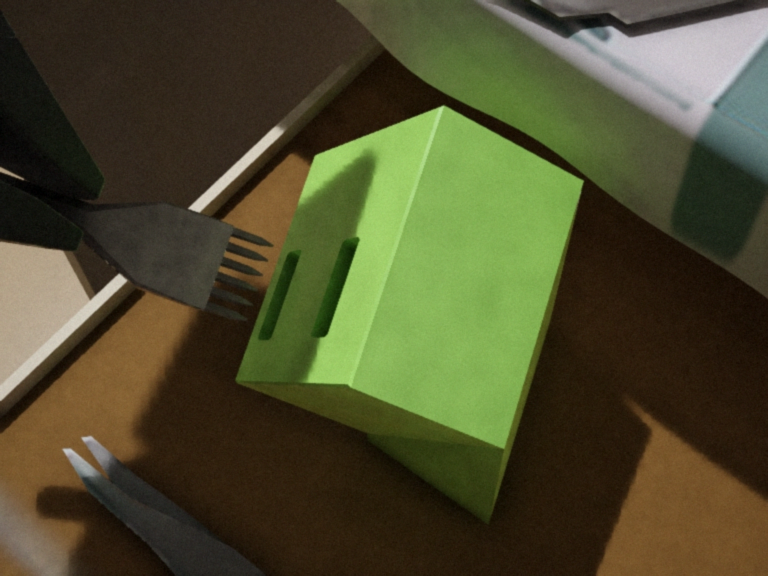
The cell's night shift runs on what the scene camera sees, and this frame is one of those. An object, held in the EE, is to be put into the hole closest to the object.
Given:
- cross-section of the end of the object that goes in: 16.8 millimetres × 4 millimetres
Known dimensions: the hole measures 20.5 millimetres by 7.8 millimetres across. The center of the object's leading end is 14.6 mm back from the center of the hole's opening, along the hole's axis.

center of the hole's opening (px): x=335, y=287
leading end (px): x=260, y=282
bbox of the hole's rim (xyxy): [309, 236, 360, 338]
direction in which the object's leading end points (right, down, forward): [0.94, 0.33, 0.12]
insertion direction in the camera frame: [0.83, 0.37, 0.41]
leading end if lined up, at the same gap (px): x=268, y=257
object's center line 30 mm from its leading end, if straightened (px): x=109, y=218
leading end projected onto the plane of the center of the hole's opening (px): x=328, y=311
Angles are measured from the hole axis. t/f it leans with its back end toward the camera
false
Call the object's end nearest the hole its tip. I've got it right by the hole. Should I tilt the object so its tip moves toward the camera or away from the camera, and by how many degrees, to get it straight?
Tip away from the camera, 18°
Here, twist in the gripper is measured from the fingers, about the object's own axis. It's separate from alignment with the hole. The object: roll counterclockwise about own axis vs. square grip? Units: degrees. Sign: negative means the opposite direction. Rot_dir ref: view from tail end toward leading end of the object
-5
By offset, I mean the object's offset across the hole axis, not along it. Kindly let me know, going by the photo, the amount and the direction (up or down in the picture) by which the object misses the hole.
Down, 4.8 mm
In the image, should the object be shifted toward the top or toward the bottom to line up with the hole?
Toward the top
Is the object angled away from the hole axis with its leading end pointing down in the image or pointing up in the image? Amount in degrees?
up, 4°
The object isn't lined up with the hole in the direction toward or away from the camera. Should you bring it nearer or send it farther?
Farther
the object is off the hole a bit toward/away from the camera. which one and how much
toward, 1.6 mm
